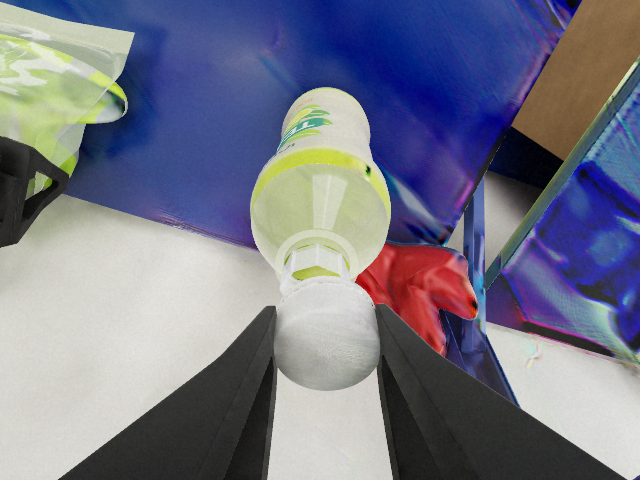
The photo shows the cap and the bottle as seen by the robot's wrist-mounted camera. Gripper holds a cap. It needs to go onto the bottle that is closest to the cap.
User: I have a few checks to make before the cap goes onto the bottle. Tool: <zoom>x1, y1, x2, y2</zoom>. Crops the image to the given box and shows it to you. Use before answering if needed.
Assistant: <zoom>250, 200, 420, 370</zoom>
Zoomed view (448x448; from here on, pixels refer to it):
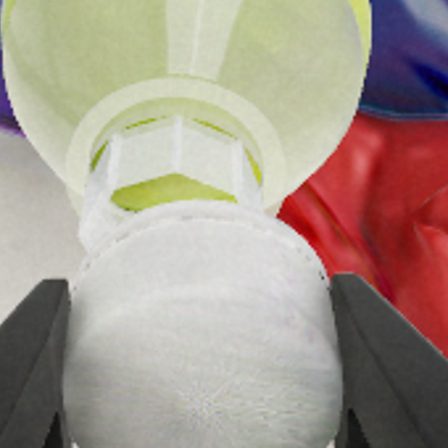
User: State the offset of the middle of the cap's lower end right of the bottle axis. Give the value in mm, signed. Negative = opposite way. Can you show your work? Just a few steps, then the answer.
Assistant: Leading end at (201, 309), bottle at (172, 240)
Gap along the axis ≈ 15.4 mm
Pushed straight on, it lands at (201, 228)
Its miss has a component of 28.5 px right
Scale that way ≈ 7.59 px/mm
Offset = 28.5 / 7.59 = 3.8 mm
Answer: 3.8
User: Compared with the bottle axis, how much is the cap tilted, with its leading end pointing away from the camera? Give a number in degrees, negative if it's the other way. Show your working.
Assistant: If it were straight, the cap would be seen about 42° from end-on
It's seen about 39° from end-on
Its rear end leans 42 - 39 = 3° closer to the camera, so its leading end points farther from the camera
Answer: 3
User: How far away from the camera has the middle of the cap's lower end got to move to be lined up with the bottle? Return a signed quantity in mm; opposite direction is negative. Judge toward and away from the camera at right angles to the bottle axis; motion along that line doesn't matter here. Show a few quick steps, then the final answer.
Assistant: Leading end at (201, 309), bottle at (172, 240)
Gap along the axis ≈ 15.4 mm
Pushed straight on, it lands at (201, 228)
Its miss has a component of 11.9 px closer to the camera
Scale that way ≈ 6.0 px/mm
Offset = 11.9 / 6.0 = 2.0 mm
Answer: 2.0
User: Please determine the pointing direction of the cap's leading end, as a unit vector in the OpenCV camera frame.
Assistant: [0.01, -0.46, 0.89]
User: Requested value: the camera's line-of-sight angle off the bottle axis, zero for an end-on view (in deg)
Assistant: 39
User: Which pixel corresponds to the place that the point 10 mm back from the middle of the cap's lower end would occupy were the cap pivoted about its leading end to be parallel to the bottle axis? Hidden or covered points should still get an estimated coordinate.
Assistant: (201, 372)
